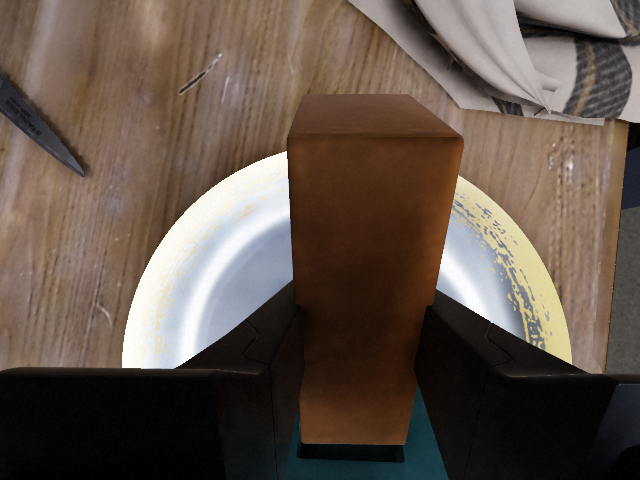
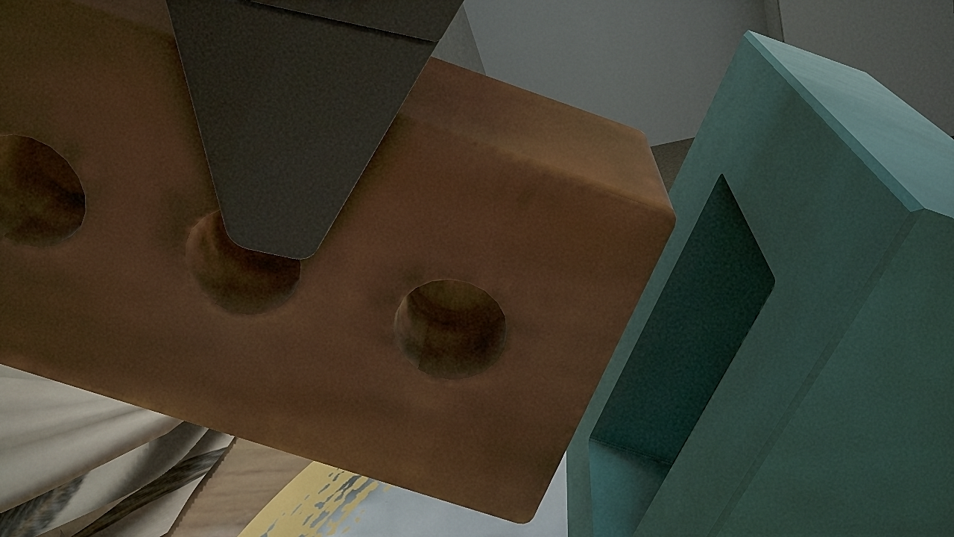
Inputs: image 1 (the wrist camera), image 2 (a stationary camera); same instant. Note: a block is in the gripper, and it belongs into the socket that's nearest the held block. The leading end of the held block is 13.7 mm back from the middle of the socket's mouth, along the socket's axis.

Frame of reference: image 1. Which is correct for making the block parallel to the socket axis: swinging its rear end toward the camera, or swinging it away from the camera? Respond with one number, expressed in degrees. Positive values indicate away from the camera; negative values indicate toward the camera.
0.4

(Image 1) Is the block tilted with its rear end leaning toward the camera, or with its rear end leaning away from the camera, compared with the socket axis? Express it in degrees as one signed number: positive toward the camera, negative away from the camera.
0.4

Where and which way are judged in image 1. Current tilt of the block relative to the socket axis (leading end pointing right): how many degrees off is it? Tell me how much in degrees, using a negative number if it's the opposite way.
0.3

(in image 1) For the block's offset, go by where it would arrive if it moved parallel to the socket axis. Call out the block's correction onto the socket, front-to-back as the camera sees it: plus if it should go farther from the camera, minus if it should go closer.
+5.3 mm

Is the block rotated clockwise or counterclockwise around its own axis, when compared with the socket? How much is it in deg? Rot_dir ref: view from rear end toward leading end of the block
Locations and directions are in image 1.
1.3 deg counterclockwise
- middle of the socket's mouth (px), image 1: (348, 389)
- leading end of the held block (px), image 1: (349, 377)
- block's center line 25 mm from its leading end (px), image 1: (351, 330)
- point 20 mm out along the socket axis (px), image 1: (350, 355)
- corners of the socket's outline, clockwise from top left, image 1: (307, 337), (385, 340), (405, 462), (296, 458)
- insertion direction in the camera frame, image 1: [0.00, 0.87, 0.50]
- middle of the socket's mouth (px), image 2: (661, 378)
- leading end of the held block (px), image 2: (591, 325)
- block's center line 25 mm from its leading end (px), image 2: (435, 274)
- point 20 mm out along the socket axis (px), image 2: (540, 339)
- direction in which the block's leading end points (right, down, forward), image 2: [0.95, 0.32, 0.08]
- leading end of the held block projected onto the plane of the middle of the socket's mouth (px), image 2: (675, 353)
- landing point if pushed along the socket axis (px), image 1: (347, 400)

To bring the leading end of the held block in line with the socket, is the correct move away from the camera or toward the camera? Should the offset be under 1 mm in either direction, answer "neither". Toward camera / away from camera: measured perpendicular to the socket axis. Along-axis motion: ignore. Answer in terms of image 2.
away

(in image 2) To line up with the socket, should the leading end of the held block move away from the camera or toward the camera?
away
